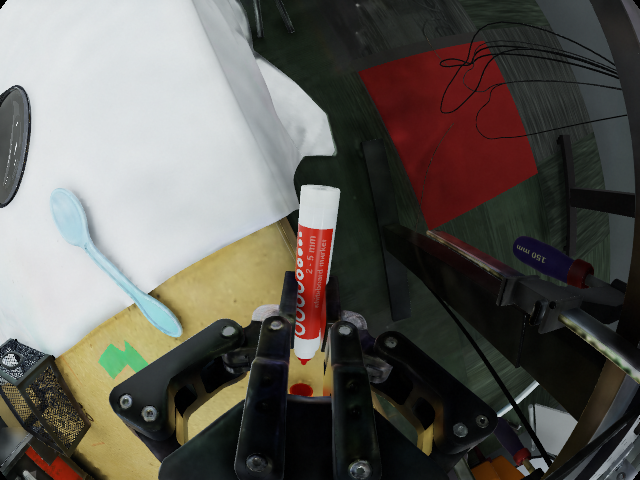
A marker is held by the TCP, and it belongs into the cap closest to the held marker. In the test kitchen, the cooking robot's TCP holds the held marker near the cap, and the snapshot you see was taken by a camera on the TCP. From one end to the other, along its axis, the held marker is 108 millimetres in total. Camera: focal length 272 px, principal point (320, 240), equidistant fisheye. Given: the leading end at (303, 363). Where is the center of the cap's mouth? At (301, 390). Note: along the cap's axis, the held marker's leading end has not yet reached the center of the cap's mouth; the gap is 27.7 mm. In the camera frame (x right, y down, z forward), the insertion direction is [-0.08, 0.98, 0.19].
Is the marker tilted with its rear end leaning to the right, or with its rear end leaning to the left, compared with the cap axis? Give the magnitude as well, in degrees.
right, 1°
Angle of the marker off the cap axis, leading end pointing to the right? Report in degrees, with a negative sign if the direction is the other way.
-1
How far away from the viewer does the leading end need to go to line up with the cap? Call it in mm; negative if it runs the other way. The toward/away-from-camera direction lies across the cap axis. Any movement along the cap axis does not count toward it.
4
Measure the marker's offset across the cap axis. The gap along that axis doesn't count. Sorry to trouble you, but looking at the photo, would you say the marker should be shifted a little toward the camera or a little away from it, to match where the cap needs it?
away
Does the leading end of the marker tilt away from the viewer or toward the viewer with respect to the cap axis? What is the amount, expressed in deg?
away, 7°
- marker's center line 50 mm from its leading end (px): (310, 296)
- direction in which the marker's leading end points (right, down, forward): [-0.10, 0.94, 0.32]
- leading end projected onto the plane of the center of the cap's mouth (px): (301, 394)
